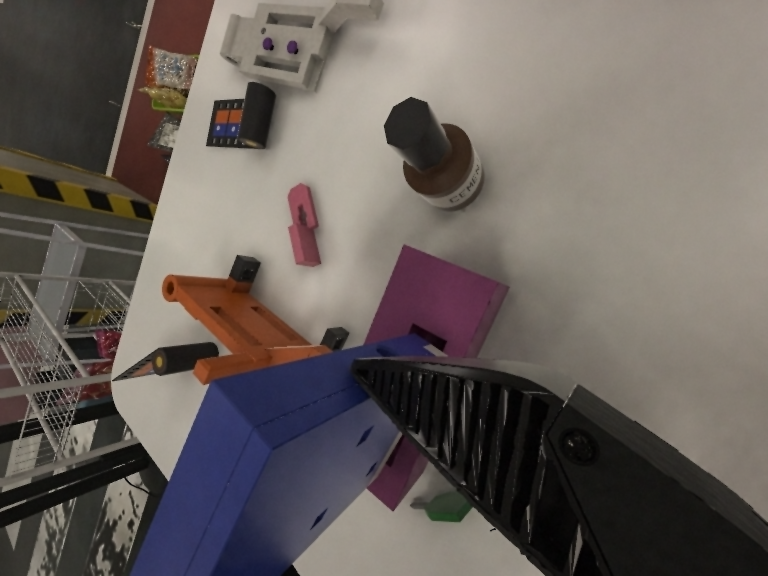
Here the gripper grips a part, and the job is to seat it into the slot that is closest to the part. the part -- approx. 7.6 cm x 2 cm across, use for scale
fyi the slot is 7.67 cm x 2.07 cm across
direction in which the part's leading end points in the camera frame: [0.46, 0.04, 0.89]
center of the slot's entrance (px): [401, 395]

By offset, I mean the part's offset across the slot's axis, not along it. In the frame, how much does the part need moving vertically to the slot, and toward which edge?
3 mm, toward the top edge

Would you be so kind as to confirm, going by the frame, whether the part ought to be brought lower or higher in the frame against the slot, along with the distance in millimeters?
Higher, 3 mm

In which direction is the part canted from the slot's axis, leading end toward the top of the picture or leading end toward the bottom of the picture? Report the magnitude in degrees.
0 degrees
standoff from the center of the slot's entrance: 8 mm
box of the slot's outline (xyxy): [361, 322, 447, 467]
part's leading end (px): [395, 406]

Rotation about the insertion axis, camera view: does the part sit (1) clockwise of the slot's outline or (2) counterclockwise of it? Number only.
1

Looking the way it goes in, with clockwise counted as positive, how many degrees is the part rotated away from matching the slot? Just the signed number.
+6
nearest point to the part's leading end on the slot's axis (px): [395, 399]

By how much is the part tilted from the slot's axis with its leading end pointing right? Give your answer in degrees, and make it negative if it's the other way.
-1
